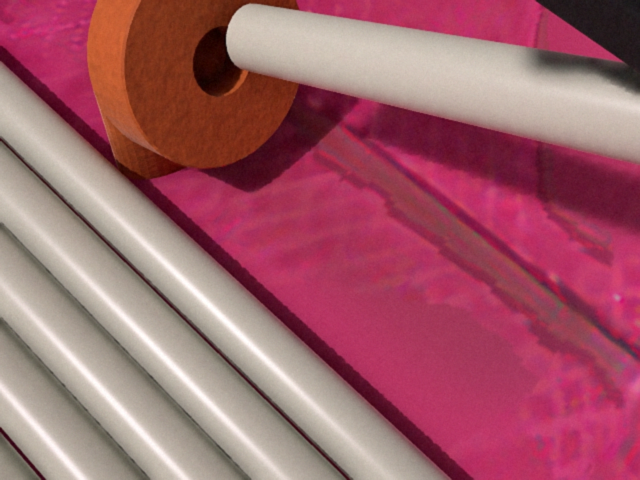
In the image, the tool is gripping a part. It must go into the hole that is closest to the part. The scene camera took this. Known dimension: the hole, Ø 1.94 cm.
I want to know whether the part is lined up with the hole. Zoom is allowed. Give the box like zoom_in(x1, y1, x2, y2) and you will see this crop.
zoom_in(140, 0, 450, 310)
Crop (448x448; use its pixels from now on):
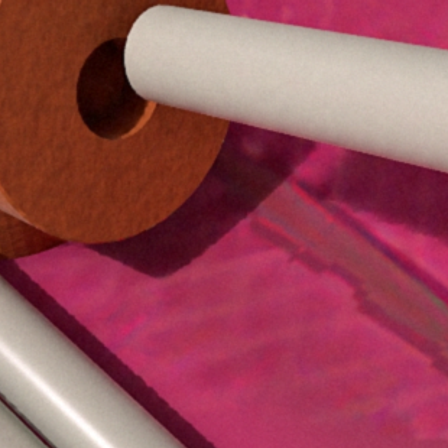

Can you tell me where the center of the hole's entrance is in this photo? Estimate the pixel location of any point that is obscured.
[118, 89]

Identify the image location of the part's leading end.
[160, 54]

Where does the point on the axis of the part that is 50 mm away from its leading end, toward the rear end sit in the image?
[375, 97]

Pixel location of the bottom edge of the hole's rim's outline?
[106, 139]

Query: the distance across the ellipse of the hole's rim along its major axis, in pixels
104 px

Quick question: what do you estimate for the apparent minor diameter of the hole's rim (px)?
82 px

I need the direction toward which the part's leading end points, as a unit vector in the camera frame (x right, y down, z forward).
[-0.73, -0.30, 0.62]

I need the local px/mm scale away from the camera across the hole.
4.2

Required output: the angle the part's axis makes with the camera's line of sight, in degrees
43 degrees

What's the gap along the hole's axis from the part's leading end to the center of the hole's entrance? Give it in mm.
9.3 mm

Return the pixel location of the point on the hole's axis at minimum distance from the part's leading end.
[148, 98]

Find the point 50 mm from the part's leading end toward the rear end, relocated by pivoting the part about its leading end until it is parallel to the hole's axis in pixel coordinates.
[358, 106]

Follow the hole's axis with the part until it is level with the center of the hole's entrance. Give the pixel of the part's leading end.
[130, 46]

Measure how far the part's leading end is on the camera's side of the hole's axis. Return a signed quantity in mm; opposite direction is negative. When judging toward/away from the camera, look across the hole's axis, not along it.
-0.2

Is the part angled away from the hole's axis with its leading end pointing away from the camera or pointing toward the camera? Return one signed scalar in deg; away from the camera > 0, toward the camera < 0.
-4

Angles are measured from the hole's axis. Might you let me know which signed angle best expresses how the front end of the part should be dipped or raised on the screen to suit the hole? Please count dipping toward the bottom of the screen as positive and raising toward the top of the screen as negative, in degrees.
-2°

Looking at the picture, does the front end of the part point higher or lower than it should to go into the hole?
lower
